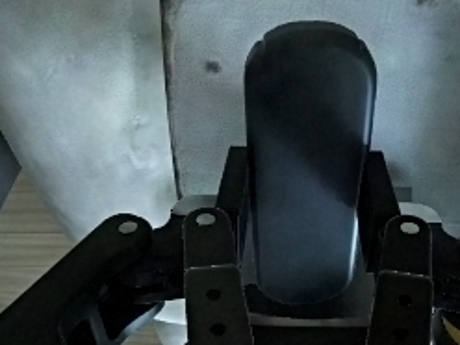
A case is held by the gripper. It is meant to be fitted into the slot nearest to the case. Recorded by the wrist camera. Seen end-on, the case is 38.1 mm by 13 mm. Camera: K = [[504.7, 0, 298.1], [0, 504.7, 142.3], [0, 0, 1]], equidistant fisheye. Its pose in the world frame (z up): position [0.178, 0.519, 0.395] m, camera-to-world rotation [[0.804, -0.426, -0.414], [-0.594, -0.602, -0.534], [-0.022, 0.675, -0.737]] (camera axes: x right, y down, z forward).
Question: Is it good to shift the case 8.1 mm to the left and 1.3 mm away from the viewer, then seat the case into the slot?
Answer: No. Swing the case's back end 7 degrees to the left and 7 degrees toward the viewer, pivoting on its leading end. Roll it 14 degrees clockwise, as seen from its back end. Then make that move, and push it straight in.
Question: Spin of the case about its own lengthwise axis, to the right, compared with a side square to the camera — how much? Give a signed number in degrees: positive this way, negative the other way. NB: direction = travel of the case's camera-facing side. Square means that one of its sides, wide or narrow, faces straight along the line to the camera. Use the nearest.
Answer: 8
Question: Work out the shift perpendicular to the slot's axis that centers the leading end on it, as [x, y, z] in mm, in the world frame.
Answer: [-7.0, 4.3, 0.1]
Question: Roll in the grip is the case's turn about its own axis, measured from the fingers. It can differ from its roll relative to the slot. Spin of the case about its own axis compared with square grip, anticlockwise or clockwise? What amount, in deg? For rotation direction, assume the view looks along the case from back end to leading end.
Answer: Anticlockwise, 7 degrees
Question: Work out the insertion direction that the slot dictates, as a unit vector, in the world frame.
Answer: [-0.53, -0.85, 0.00]
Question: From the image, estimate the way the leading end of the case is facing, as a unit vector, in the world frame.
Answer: [-0.60, -0.79, 0.15]
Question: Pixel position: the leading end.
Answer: [303, 295]
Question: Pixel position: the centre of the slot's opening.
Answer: [284, 300]
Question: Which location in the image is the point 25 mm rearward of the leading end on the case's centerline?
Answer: [305, 253]
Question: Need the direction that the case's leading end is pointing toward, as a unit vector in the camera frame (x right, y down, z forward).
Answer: [-0.02, 0.83, 0.56]
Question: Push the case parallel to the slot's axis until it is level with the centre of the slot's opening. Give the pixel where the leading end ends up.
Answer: [304, 300]
